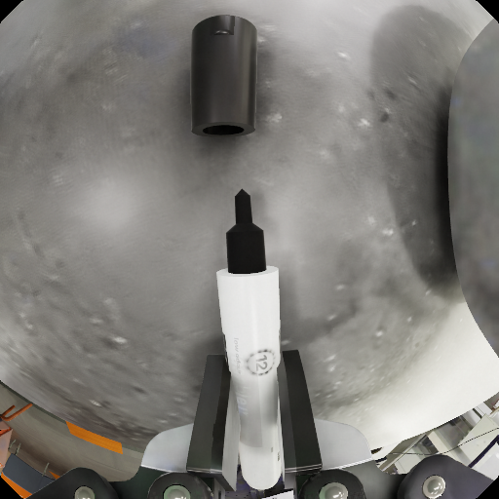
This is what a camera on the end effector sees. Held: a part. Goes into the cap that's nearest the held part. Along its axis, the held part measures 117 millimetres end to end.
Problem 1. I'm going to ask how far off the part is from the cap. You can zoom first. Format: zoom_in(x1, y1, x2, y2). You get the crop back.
zoom_in(130, 90, 350, 310)
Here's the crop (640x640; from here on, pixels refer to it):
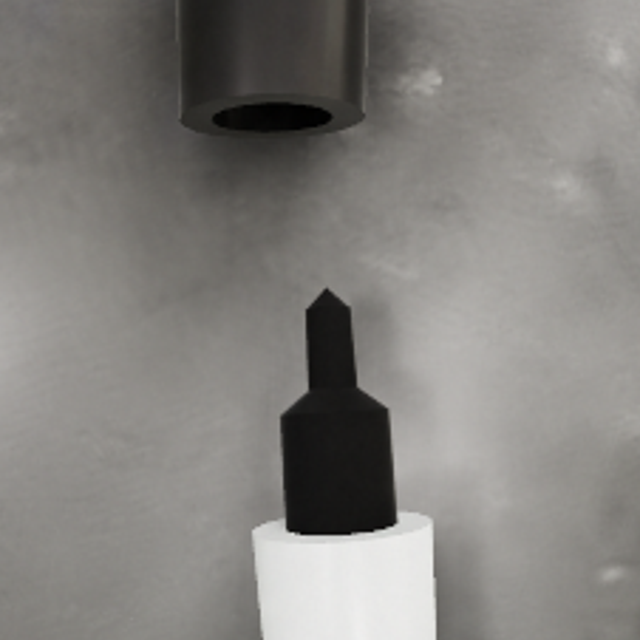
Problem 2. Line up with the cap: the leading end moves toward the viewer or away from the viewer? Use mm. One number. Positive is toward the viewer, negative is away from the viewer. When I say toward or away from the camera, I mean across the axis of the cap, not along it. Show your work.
Leading end at [326, 287], cap at [272, 118]
Gap along the axis ≈ 15.2 mm
Pushed straight in, it lands at [324, 118]
Its miss has a component of 1.2 px away from the viewer
Scale that way ≈ 2.74 px/mm
Offset = 1.2 / 2.74 = 0.4 mm
=> +0.4
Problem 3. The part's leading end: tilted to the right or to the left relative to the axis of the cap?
Left
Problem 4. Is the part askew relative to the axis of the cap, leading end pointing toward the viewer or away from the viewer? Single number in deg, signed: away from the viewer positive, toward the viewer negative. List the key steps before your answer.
If it were straight, the part would be seen about 90° from end-on
It's seen about 79° from end-on
Its tail end leans 90 - 79 = 11° toward the viewer, so its leading end points away from the viewer
=> +11
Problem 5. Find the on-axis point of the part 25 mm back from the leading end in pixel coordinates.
[344, 569]
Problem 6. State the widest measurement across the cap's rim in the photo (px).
121 px
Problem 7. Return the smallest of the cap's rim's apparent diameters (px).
29 px
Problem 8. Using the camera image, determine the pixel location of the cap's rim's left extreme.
[211, 121]
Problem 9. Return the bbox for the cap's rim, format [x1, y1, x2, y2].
[211, 102, 332, 132]
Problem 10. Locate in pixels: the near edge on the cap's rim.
[269, 102]
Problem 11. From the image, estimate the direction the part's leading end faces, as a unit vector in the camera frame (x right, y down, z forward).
[-0.06, -0.99, -0.08]
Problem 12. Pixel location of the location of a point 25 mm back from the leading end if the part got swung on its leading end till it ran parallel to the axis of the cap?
[331, 554]
